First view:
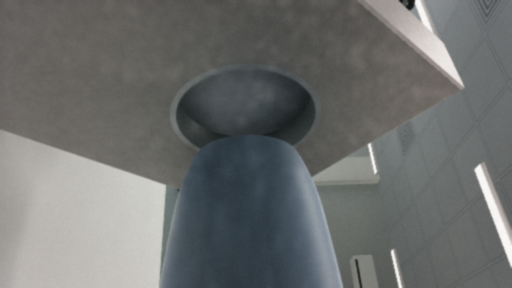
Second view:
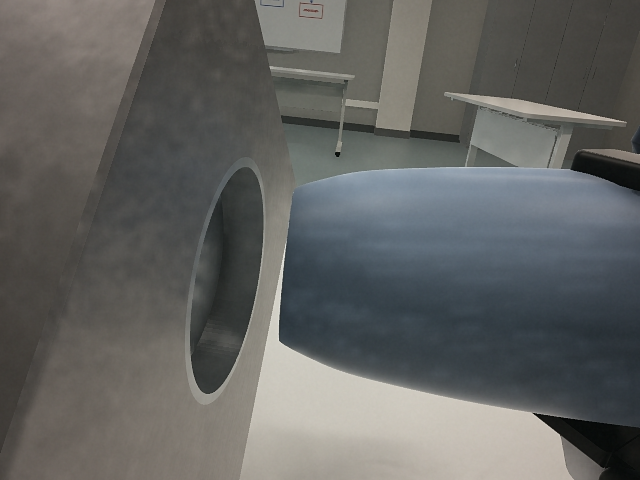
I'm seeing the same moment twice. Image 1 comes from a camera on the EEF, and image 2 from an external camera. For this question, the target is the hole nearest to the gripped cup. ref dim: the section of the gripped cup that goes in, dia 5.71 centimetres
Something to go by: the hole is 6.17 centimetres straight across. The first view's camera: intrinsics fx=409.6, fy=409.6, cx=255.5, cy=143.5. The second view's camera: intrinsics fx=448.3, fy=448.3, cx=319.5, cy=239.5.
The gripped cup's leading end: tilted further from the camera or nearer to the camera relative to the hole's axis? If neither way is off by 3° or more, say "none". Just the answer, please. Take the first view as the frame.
Nearer
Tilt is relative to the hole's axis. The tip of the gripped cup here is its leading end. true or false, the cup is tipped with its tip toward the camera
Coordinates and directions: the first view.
true
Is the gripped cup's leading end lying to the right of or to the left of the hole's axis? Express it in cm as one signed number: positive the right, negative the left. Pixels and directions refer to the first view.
0.0
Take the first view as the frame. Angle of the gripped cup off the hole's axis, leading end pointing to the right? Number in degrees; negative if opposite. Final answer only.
0.5
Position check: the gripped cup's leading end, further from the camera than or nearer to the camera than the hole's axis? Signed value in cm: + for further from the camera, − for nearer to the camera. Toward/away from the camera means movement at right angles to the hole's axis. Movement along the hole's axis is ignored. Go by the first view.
1.4
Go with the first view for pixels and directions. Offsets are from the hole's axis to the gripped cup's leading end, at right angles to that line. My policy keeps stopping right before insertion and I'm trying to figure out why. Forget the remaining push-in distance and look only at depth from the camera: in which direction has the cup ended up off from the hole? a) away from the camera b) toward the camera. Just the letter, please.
a
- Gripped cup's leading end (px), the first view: [246, 159]
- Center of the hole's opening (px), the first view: [246, 119]
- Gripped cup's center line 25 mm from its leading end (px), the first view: [248, 211]
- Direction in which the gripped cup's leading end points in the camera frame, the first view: [-0.04, -0.88, 0.48]
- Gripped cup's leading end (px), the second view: [286, 263]
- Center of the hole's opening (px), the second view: [234, 278]
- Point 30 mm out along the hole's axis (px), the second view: [341, 294]
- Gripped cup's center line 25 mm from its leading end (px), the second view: [368, 271]
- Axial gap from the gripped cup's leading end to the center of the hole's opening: 1.2 cm
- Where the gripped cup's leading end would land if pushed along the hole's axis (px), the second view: [249, 258]
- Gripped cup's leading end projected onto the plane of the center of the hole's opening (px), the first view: [246, 138]
